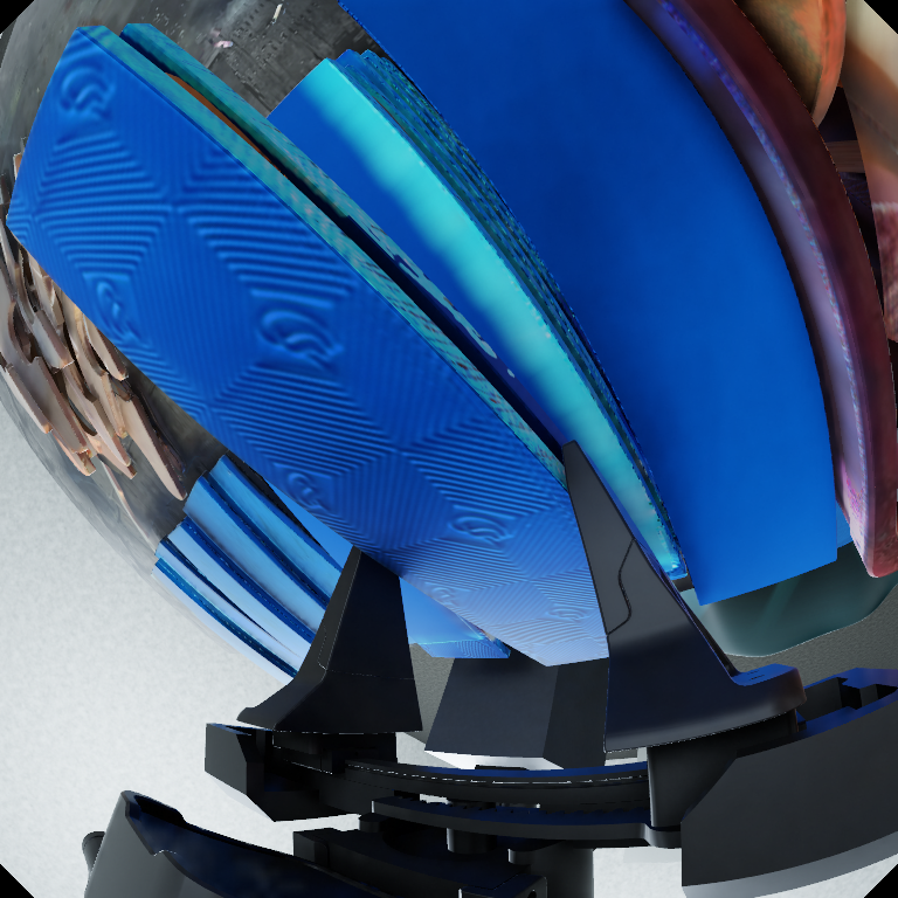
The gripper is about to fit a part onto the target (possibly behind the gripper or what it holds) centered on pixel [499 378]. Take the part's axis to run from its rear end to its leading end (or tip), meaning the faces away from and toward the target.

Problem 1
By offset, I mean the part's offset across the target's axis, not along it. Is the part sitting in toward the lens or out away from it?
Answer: out

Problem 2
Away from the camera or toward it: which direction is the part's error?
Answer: Away from the camera.

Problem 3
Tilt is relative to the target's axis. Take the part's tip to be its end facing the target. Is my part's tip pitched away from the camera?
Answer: No.

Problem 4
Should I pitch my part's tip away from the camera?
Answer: Yes.

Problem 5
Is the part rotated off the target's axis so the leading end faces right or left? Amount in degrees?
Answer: left, 12 degrees

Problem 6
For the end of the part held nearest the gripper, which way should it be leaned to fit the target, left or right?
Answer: left

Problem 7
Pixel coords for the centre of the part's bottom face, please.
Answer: (462, 453)

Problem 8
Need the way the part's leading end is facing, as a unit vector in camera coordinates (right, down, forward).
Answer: [0.11, -0.72, 0.68]

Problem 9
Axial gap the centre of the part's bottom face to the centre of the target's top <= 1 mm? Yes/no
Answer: no

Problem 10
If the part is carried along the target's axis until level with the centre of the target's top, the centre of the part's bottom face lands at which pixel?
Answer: (493, 381)
